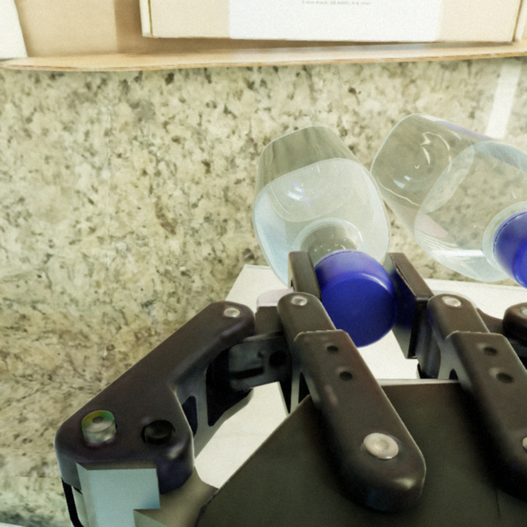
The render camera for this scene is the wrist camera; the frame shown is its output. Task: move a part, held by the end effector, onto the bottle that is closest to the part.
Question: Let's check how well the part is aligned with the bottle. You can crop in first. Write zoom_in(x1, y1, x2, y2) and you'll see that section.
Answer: zoom_in(280, 180, 420, 320)
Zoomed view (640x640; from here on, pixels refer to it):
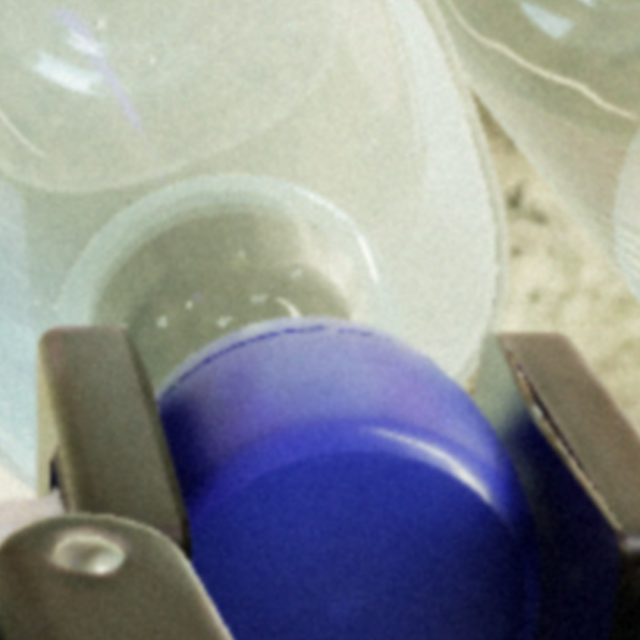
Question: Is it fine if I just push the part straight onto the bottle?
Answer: Not yet. Shift the part 2.2 mm to the left and 2.5 mm further from the camera. Then slide it straight on.
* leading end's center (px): (297,475)
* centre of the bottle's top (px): (252,422)
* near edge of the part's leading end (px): (248,318)
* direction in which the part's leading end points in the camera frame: [0.01, -0.41, 0.91]
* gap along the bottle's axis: 16.7 mm
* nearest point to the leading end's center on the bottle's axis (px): (278,509)
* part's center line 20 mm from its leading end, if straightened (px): (338,601)
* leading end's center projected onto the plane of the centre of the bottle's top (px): (269,390)
